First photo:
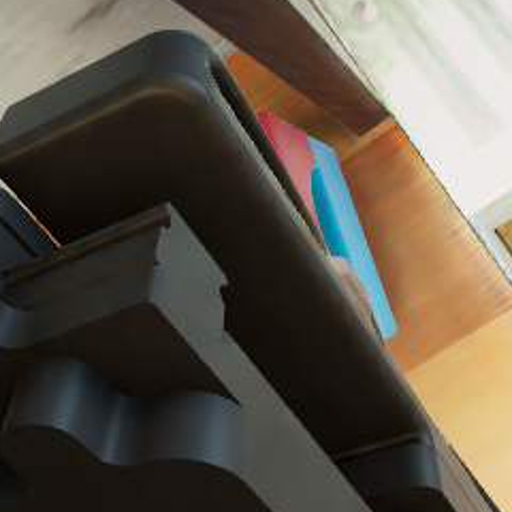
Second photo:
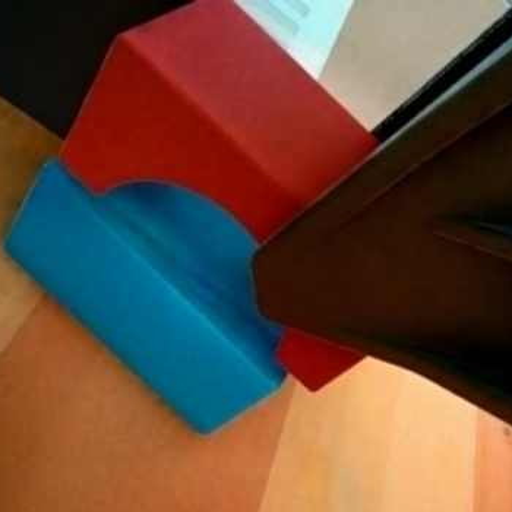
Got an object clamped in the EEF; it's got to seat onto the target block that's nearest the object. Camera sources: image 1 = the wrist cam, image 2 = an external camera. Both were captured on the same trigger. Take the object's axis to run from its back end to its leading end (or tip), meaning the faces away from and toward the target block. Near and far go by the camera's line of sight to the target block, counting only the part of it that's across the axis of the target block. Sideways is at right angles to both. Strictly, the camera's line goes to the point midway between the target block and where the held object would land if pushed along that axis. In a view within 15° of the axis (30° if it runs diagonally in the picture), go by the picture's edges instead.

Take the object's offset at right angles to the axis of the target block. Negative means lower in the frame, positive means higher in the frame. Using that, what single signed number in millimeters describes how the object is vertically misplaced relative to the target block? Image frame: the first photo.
-2.2 mm
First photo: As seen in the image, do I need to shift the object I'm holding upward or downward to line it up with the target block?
upward
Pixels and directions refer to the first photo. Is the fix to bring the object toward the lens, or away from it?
Away from the lens, 2.2 mm.
